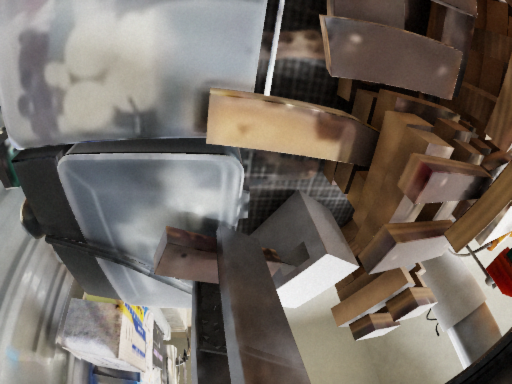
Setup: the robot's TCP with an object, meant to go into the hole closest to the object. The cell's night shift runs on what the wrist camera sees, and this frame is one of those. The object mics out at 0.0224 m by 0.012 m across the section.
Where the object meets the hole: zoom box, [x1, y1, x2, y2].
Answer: [130, 150, 340, 360]
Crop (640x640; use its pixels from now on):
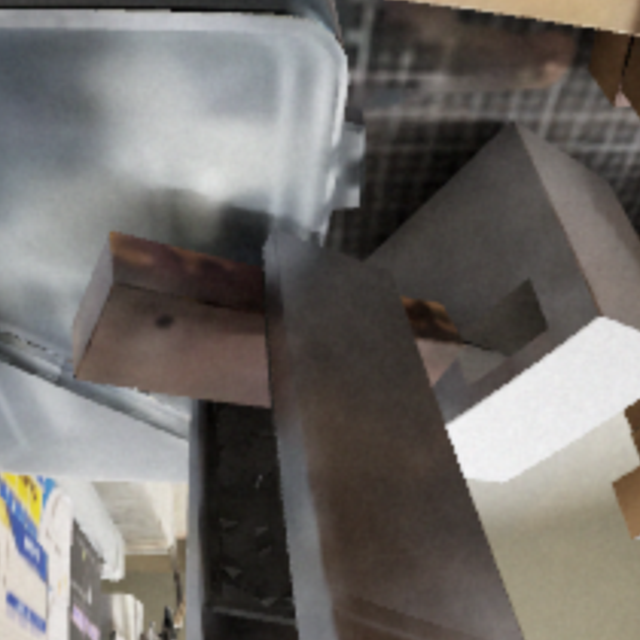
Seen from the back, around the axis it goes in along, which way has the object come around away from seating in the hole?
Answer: Counterclockwise
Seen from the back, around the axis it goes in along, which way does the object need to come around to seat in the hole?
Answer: Clockwise
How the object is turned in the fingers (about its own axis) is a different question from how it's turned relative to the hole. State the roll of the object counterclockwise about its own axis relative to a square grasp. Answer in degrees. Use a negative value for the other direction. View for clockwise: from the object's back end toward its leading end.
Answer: 1.8
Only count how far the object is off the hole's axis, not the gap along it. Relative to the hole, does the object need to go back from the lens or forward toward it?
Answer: Forward toward the lens, 4 mm.
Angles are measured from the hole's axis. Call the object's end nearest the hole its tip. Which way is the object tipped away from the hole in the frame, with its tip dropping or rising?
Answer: rising
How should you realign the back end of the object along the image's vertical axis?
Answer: Tilt it up
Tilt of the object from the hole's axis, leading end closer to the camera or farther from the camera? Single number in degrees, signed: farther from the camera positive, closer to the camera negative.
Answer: 1.3
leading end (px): (423, 362)
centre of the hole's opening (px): (498, 333)
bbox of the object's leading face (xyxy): [385, 302, 467, 419]
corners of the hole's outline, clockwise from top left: (453, 337), (529, 277), (548, 328), (466, 388)
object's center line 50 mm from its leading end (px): (189, 326)
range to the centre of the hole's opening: 14.9 cm
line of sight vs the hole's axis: 45.2 degrees
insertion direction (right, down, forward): [0.77, 0.42, 0.49]
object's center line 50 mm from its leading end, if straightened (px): (198, 286)
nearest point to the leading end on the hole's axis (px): (451, 317)
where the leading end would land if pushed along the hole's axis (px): (471, 375)
